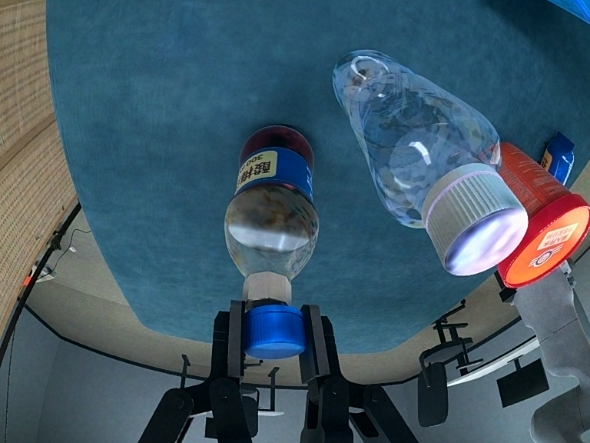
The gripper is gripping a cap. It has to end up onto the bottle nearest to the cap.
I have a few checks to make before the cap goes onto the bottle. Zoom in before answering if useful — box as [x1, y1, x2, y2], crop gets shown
[210, 260, 330, 380]
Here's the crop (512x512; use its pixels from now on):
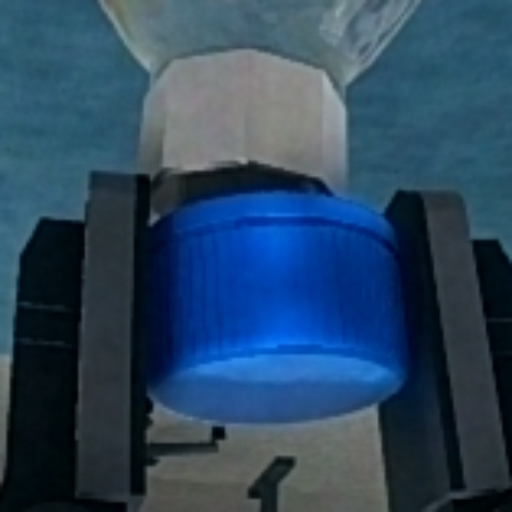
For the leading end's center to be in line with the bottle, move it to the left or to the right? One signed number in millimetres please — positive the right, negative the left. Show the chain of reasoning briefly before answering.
Leading end at (266, 249), bottle at (239, 209)
Gap along the axis ≈ 4.1 mm
Pushed straight on, it lands at (267, 218)
Its miss has a component of 29.0 px to the right
Scale that way ≈ 8.42 px/mm
Offset = 29.0 / 8.42 = 3.4 mm
Answer: -3.4
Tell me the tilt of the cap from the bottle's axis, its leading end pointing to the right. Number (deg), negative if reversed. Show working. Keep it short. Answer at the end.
Leading end at (266, 249)
10 mm back along its center line: (272, 328)
If it were straight, that would be at (263, 328)
The difference has a component of 8.0 px to the right
At about 8.83 px/mm, that's 8.0 / 8.83 = 0.9 mm
Its back end leans asin(0.9 / 10) = 5° that way, so its leading end points to the left
Answer: -5
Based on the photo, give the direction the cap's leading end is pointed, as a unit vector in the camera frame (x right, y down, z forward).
[-0.10, -0.70, 0.71]
